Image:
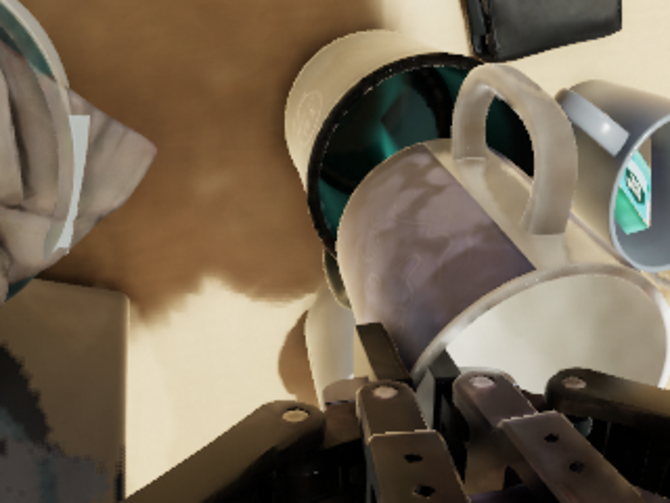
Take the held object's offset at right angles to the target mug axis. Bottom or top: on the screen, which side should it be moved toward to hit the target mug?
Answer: top
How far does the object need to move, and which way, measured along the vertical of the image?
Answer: 9 mm toward the top
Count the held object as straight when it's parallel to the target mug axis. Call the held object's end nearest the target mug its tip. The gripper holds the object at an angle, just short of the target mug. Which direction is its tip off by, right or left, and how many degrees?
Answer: Right, 3 degrees
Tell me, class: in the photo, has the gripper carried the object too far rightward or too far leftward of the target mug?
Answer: It has carried it too far leftward.
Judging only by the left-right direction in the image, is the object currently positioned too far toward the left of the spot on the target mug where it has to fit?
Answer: Yes
